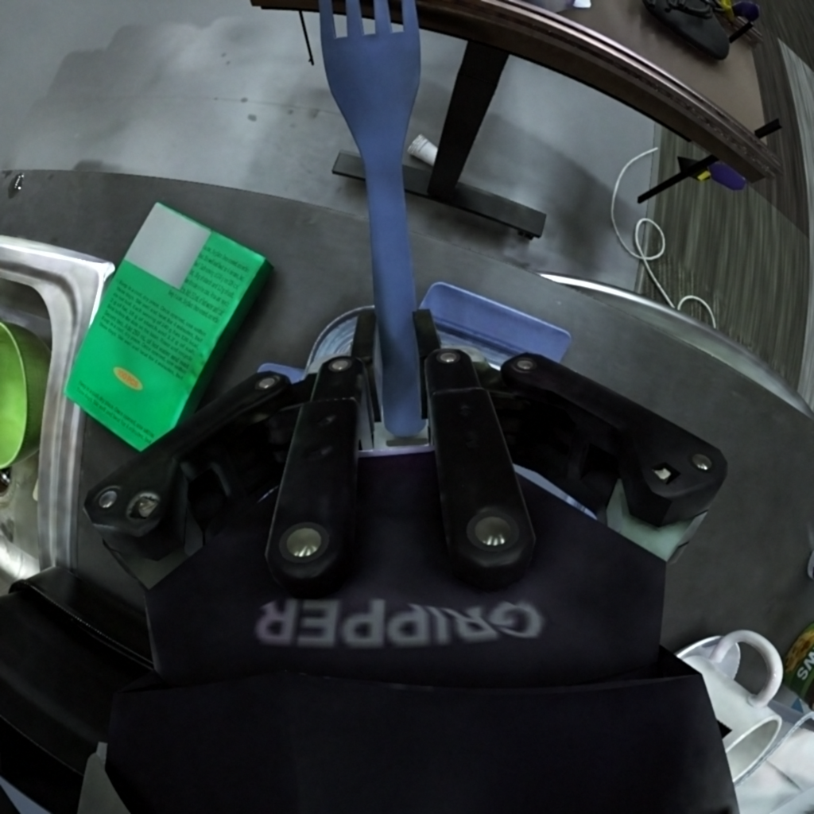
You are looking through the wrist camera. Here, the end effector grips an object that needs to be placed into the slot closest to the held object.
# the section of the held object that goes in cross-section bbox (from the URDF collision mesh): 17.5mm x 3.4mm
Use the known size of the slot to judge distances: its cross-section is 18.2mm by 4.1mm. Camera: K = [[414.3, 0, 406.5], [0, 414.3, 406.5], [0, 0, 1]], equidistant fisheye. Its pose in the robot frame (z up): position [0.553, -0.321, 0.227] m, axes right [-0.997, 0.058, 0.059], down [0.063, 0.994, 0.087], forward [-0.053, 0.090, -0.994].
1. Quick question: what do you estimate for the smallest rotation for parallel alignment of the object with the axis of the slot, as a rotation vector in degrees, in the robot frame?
[-1, -2, -3]
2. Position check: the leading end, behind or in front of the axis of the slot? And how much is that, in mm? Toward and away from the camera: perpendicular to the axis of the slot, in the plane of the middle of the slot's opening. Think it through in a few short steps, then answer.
Leading end at [406, 435], slot at [407, 442]
Gap along the axis ≈ 2.6 mm
Pushed straight in, it lands at [406, 439]
Its miss has a component of 2.6 px away from the viewer
Scale that way ≈ 1.63 px/mm
Offset = 2.6 / 1.63 = 1.6 mm
So: 1.6 mm behind
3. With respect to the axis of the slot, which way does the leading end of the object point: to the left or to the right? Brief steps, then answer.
Leading end at [406, 435]
50 mm back along its center line: [396, 329]
If it were straight, that would be at [404, 330]
The difference has a component of 8.0 px to the left
At about 2.86 px/mm, that's 8.0 / 2.86 = 2.8 mm
Its rear end leans asin(2.8 / 50) = 3° that way, so its leading end points to the right
So: Right
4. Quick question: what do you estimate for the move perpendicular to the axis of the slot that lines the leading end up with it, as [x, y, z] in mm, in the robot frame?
[0.0, 0.9, 1.3]
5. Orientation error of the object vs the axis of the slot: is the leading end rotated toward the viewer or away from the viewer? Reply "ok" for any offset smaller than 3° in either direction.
ok
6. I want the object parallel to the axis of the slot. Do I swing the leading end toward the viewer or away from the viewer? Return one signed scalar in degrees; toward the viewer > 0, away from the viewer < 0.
-1
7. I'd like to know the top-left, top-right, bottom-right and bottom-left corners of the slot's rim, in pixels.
[385, 440], [427, 437], [428, 444], [385, 446]
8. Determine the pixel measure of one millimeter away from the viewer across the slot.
1.6
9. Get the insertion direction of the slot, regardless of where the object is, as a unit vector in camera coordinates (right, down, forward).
[0.02, 0.78, 0.63]
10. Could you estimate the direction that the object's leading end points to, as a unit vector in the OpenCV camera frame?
[0.07, 0.78, 0.62]
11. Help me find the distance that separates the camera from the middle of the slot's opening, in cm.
17.6 cm
